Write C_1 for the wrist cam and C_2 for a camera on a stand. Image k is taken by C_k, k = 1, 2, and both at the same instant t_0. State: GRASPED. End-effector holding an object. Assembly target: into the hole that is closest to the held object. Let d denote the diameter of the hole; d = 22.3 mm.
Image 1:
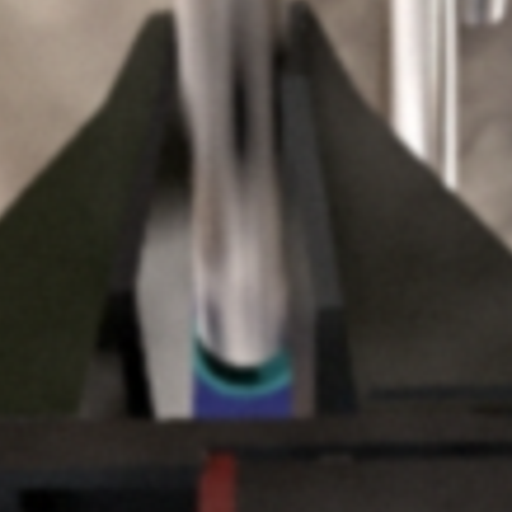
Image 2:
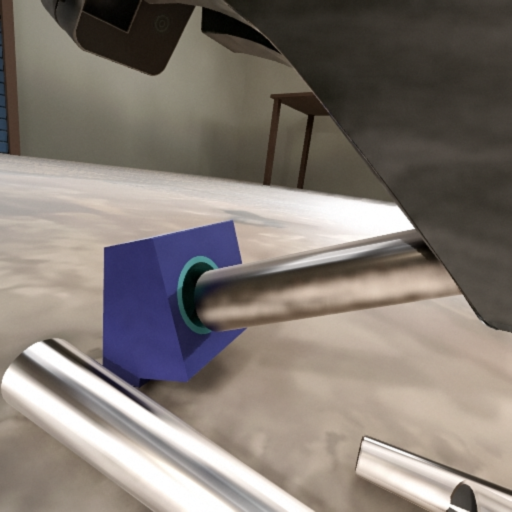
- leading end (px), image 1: (245, 320)
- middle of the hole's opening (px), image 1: (248, 339)
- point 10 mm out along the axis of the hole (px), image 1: (244, 316)
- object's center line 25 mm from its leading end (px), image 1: (243, 267)
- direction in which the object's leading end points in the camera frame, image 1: [0.04, 0.49, 0.87]
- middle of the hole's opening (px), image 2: (204, 294)
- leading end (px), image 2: (215, 300)
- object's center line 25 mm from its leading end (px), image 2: (278, 289)
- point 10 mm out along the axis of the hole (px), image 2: (228, 292)
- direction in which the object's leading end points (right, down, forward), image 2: [-0.82, 0.21, 0.54]
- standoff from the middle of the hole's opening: 4.0 mm
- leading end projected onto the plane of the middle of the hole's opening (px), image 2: (206, 301)
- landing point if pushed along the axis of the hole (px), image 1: (247, 329)

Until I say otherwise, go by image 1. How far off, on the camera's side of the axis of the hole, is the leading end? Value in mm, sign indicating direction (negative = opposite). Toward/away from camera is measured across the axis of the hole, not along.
-2.6

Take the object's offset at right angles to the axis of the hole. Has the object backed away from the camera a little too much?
Yes

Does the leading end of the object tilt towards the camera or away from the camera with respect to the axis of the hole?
away

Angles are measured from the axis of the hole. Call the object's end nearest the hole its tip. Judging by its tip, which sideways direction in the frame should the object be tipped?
Right

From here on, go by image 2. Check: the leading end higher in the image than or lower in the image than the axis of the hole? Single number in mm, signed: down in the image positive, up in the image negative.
2.4

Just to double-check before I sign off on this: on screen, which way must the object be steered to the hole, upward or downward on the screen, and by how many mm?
Upward, 2.4 mm
